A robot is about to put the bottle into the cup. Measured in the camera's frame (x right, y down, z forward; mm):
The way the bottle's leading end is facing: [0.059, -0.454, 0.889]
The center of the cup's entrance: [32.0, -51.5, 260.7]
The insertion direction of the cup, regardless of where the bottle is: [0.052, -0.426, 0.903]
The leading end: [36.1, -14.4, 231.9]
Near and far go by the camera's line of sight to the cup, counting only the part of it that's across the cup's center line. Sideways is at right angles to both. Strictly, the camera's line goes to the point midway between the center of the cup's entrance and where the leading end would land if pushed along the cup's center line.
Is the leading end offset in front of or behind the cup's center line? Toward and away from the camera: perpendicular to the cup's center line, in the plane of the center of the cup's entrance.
behind
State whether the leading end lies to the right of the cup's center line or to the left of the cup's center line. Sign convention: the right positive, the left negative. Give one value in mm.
0
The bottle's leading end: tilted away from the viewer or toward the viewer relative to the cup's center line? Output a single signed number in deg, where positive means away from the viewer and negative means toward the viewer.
-2
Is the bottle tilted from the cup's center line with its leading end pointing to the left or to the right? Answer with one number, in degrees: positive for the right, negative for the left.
1
